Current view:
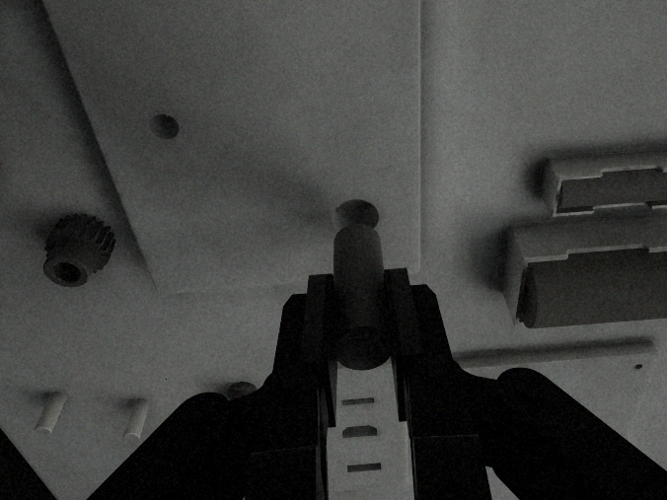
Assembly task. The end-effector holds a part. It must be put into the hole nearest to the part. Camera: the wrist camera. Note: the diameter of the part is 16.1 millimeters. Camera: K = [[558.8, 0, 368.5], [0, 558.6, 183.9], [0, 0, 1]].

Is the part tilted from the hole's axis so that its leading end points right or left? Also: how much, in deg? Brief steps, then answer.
Leading end at (357, 242)
30 mm back along its center line: (360, 301)
If it were straight, that would be at (361, 309)
The difference has a component of 0.8 px left
At about 3.37 px/mm, that's 0.8 / 3.37 = 0.2 mm
Its rear end leans asin(0.2 / 30) = 0° that way
So: 0°

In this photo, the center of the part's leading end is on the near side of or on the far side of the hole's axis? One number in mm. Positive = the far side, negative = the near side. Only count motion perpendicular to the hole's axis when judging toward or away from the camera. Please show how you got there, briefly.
Leading end at (357, 242), hole at (355, 218)
Gap along the axis ≈ 15.6 mm
Pushed straight in, it lands at (355, 214)
Its miss has a component of 3.9 px to the near side
Scale that way ≈ 2.13 px/mm
Offset = 3.9 / 2.13 = 1.8 mm
So: -1.8

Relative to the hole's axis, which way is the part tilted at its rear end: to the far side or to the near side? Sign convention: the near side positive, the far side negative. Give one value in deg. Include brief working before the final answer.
Leading end at (357, 242)
30 mm back along its center line: (360, 301)
If it were straight, that would be at (361, 309)
The difference has a component of 7.4 px to the near side
At about 2.31 px/mm, that's 7.4 / 2.31 = 3.2 mm
Its rear end leans asin(3.2 / 30) = 6° that way, so its leading end points to the far side
So: 6

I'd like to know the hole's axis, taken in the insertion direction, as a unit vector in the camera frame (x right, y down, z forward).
[-0.06, -0.58, 0.81]

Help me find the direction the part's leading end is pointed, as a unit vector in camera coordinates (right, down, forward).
[-0.05, -0.49, 0.87]

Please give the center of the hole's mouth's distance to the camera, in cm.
20.5 cm

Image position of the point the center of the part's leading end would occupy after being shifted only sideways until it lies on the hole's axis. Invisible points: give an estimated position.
(357, 246)
